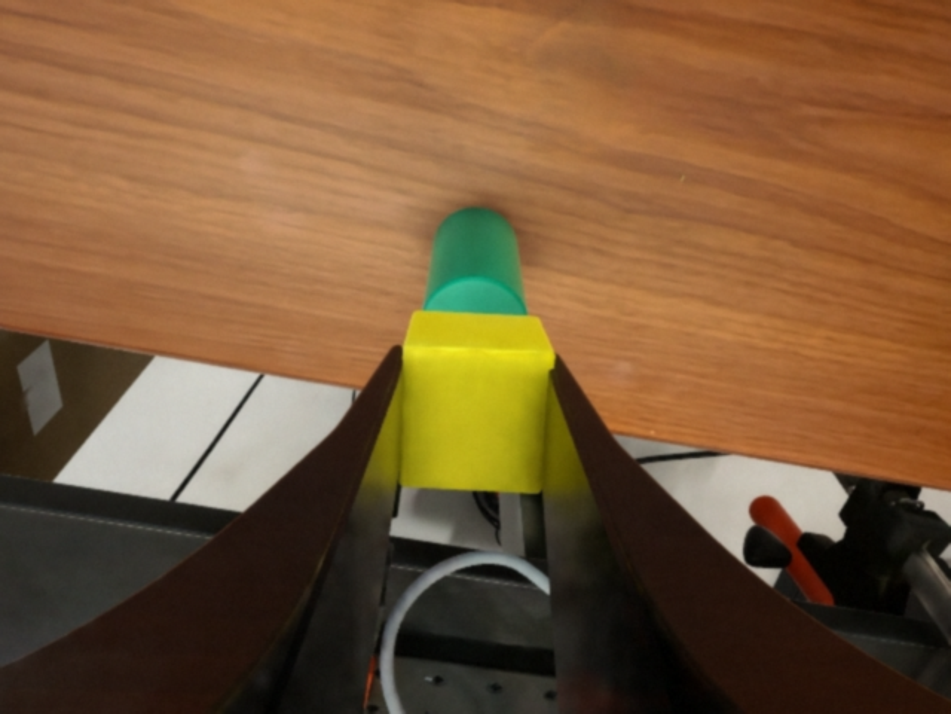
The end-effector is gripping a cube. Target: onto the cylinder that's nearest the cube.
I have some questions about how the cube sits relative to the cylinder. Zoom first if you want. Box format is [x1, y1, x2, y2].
[180, 180, 550, 550]
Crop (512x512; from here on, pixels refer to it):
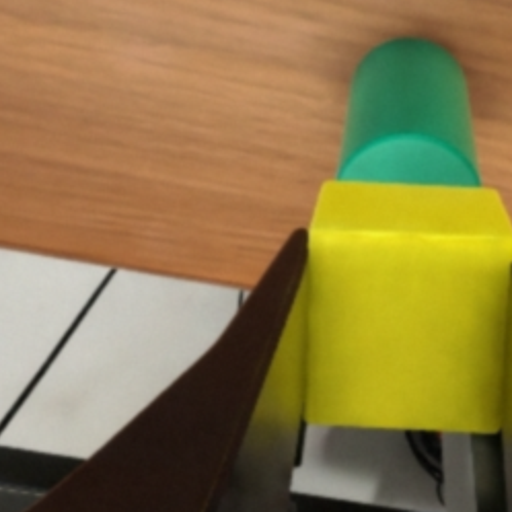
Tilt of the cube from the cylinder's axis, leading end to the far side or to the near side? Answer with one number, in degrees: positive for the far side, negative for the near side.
12
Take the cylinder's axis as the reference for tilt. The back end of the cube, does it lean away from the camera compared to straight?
No
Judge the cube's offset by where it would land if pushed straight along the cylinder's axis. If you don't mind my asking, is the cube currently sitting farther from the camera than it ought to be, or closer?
closer
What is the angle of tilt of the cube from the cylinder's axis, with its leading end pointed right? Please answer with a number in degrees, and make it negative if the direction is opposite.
0
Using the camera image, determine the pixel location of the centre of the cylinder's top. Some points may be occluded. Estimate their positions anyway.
(408, 203)
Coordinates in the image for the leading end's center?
(405, 269)
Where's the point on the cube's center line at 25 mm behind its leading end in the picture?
(405, 326)
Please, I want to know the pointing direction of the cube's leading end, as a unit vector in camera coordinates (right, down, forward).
[0.00, -0.30, 0.95]
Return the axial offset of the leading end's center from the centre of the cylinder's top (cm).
2.9 cm
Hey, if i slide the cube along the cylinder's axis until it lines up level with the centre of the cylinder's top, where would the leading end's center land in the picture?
(406, 192)
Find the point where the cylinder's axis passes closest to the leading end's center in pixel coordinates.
(406, 281)
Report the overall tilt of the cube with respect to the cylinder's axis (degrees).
12 deg
